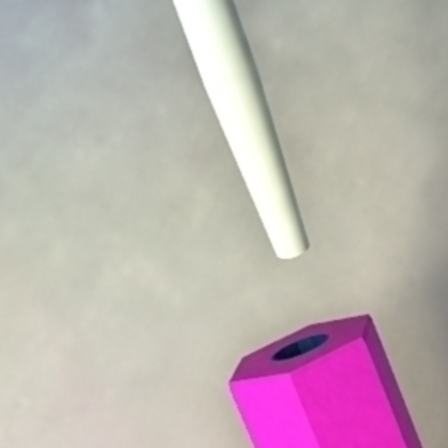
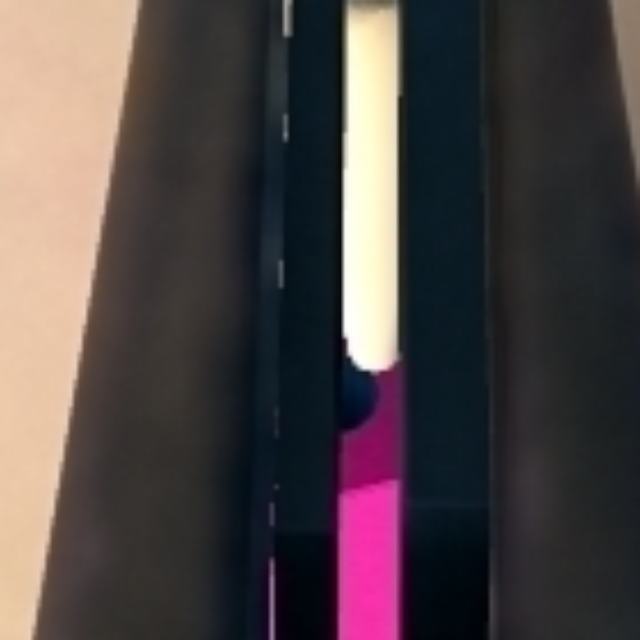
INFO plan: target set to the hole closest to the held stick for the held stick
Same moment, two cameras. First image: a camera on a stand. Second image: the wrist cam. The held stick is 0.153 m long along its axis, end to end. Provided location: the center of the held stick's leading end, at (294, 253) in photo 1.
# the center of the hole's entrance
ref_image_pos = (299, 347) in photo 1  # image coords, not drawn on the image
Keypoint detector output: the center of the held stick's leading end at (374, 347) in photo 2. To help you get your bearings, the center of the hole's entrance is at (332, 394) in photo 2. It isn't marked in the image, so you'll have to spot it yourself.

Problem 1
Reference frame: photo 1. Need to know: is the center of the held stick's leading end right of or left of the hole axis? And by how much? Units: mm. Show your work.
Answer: Leading end at (294, 253), hole at (299, 347)
Gap along the axis ≈ 9.1 mm
Pushed straight in, it lands at (329, 340)
Its miss has a component of 30.1 px right
Scale that way ≈ 10.38 px/mm
Offset = 30.1 / 10.38 = 2.9 mm
Final answer: Right, 2.9 mm

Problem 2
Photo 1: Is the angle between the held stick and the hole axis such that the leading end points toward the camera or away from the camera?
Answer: Away

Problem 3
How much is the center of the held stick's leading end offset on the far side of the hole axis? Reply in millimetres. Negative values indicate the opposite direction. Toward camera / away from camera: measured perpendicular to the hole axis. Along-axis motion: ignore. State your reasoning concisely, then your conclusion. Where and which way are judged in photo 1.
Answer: Photo 1: leading end at (294, 253), hole at (299, 347)
Photo 2: leading end at (374, 347), hole at (332, 394)
Let g be the gap along the axis, d the offset away from photo 1's camera, and s the offset to the right in photo 1
s ≈ 2.9 mm
In photo 1 it looks 8.4 mm out along the axis: 0.97 g + 0.23 d = 8.4
In photo 2 it looks 2.7 mm out along the axis: 0.51 g + 0.86 d - 0.09 s = 2.7
Solving: g = 9.1 mm, d = -2.0 mm
Final answer: -2.0

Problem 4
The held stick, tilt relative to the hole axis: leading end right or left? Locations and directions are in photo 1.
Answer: Left
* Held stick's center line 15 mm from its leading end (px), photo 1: (242, 109)
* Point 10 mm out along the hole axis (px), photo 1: (261, 253)
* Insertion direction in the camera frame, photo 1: [0.35, 0.90, 0.26]
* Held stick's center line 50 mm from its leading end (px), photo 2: (376, 64)
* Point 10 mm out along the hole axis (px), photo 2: (328, 310)
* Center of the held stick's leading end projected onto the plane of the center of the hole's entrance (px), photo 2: (377, 423)

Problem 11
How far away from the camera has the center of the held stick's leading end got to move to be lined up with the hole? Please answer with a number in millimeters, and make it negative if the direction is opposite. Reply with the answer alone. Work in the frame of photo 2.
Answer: 2.2

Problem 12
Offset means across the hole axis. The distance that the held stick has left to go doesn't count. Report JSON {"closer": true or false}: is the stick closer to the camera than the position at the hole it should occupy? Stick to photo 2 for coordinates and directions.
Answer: {"closer": true}

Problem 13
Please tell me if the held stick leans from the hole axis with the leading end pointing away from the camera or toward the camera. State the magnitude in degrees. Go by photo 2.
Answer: Away, 15°
